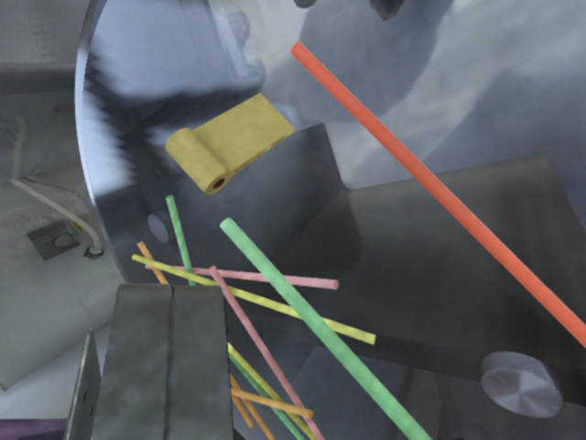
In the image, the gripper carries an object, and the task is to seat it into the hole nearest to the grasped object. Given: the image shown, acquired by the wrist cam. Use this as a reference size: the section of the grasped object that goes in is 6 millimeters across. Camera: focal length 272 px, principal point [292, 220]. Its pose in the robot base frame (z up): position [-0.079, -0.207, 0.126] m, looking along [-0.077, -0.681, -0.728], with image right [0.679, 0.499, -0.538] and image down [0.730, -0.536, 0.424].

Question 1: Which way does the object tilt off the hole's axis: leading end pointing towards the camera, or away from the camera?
Away

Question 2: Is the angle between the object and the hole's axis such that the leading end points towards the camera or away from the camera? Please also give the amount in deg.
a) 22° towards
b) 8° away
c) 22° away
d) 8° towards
b

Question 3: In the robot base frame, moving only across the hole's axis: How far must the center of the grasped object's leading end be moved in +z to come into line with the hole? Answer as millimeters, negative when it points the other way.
-8

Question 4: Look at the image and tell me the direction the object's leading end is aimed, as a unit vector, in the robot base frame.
[-0.99, -0.11, -0.08]

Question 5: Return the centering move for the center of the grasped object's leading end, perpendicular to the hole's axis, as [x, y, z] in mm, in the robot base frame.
[0.0, 4.6, -8.5]

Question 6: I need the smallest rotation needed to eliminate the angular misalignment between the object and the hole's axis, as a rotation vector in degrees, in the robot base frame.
[0, 5, -6]

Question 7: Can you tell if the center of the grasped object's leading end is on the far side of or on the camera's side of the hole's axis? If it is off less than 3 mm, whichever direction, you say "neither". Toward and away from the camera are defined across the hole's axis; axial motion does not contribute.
neither

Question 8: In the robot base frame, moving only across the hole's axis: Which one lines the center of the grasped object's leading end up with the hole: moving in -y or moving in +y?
+y

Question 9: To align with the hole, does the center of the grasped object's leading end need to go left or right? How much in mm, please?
Right, 9 mm

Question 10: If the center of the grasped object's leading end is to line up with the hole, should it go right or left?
Right
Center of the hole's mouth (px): [219, 183]
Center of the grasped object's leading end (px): [225, 222]
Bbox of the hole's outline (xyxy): [213, 178, 224, 188]
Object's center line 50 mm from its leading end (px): [303, 309]
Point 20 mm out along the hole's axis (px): [248, 215]
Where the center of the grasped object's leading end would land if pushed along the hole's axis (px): [201, 196]
